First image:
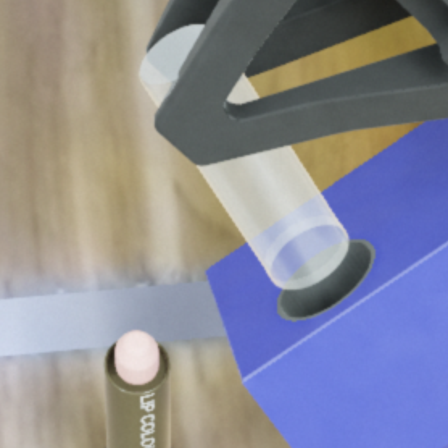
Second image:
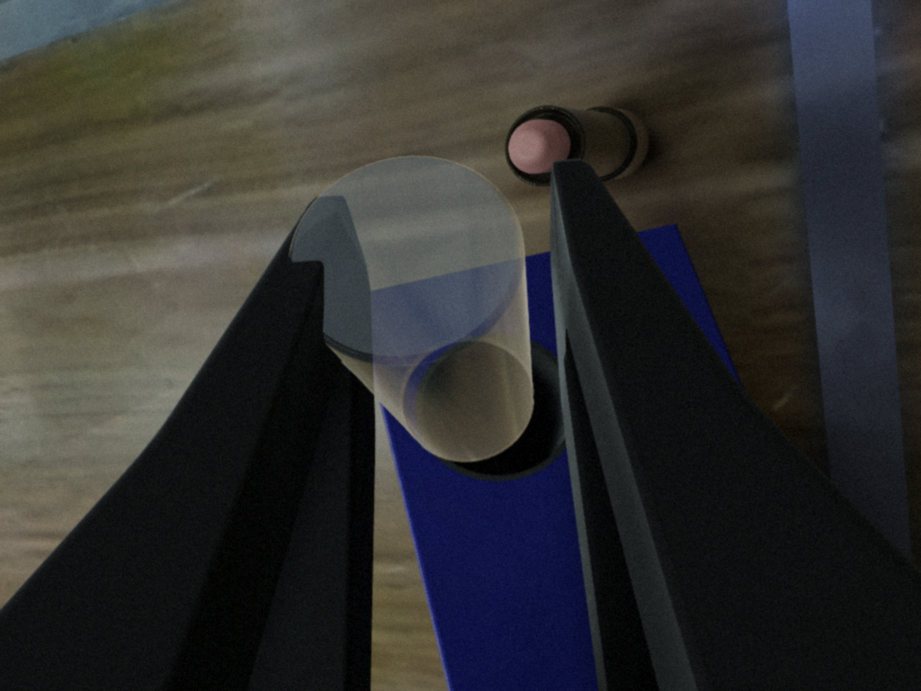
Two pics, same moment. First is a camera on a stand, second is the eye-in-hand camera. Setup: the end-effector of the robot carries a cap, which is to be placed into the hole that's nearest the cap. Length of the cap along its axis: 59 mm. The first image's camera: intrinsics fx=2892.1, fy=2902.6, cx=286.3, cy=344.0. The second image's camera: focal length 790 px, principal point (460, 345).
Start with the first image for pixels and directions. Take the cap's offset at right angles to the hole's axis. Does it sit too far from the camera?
No.

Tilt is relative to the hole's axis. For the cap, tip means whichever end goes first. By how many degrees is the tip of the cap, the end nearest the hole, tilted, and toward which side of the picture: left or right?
3° to the left

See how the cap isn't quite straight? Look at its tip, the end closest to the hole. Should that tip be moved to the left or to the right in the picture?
Right

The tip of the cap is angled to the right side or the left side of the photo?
It is angled to the left side.

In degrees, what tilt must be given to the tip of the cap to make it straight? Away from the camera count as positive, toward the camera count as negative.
-8°

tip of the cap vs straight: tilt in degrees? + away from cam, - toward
+8°
